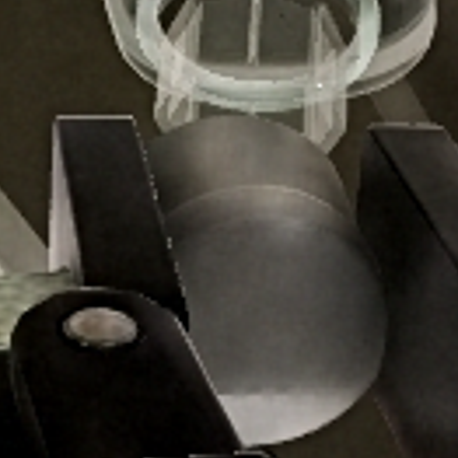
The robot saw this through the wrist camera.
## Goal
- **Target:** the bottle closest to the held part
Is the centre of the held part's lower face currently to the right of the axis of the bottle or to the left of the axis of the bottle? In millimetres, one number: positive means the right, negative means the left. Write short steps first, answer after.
Leading end at (223, 222), bottle at (249, 124)
Gap along the axis ≈ 10.0 mm
Pushed straight on, it lands at (230, 142)
Its miss has a component of 17.5 px to the left
Scale that way ≈ 10.46 px/mm
Offset = 17.5 / 10.46 = 1.7 mm
Answer: -1.7
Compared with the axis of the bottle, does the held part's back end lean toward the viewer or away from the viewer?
Toward
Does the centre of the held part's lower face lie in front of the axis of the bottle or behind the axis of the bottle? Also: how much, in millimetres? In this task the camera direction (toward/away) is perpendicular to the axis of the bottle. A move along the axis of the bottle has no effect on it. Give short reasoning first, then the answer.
Leading end at (223, 222), bottle at (249, 124)
Gap along the axis ≈ 10.0 mm
Pushed straight on, it lands at (230, 142)
Its miss has a component of 19.6 px away from the viewer
Scale that way ≈ 6.93 px/mm
Offset = 19.6 / 6.93 = 2.8 mm
Answer: 2.8 mm behind
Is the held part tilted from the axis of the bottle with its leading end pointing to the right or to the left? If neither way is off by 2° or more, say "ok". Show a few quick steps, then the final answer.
Leading end at (223, 222)
10 mm back along its center line: (241, 281)
If it were straight, that would be at (216, 309)
The difference has a component of 22.7 px to the right
At about 11.32 px/mm, that's 22.7 / 11.32 = 2.0 mm
Its back end leans asin(2.0 / 10) = 12° that way, so its leading end points to the left
Answer: Left
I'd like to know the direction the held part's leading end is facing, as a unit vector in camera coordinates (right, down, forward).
[-0.06, -0.43, 0.90]
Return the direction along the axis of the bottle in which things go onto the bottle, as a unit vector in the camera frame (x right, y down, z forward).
[0.14, -0.71, 0.69]
